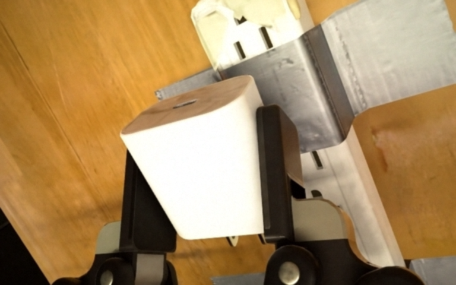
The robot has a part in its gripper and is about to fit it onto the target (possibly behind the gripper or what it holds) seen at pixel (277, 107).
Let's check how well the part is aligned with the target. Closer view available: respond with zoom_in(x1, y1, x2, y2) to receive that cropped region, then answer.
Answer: zoom_in(150, 0, 400, 250)
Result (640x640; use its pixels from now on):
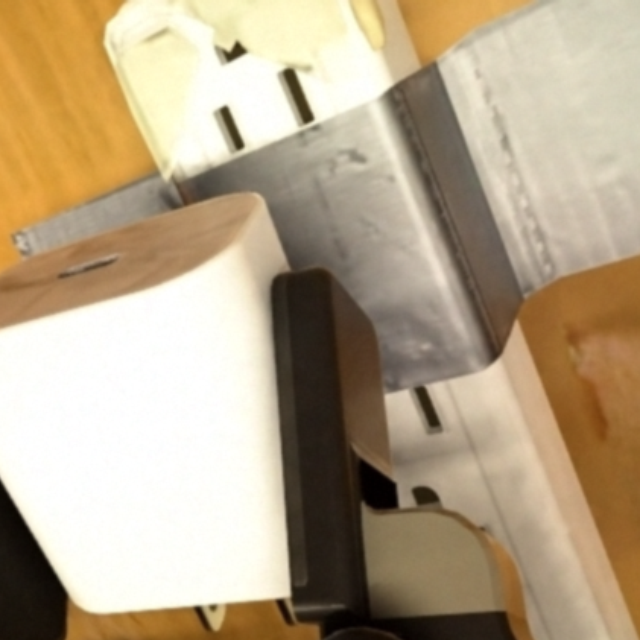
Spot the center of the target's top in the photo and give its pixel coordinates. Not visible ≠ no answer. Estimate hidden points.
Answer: [326, 274]
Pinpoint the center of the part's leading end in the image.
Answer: [189, 356]
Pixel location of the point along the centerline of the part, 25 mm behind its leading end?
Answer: [128, 462]
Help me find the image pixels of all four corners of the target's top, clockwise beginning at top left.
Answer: [174, 184], [383, 89], [490, 370], [280, 424]
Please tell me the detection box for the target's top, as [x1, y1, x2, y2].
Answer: [174, 89, 490, 424]
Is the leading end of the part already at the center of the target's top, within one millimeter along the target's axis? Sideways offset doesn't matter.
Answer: no
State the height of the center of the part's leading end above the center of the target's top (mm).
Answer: 33.5 mm
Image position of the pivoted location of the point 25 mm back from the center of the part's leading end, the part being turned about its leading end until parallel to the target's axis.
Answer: [101, 435]
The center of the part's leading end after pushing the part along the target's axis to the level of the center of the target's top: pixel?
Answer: [268, 285]
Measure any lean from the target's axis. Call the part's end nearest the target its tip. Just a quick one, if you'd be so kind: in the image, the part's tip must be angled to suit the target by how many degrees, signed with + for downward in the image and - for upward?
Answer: +7°
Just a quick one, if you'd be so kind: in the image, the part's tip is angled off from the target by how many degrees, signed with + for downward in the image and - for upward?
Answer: -7°
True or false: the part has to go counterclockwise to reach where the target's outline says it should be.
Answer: True.
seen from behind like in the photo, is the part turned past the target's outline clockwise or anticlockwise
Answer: clockwise
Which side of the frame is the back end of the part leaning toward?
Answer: Right
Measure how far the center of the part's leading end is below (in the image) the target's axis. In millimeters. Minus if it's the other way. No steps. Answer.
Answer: 3.5
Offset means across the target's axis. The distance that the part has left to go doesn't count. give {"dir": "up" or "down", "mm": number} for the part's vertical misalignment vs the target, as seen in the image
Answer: {"dir": "down", "mm": 3.5}
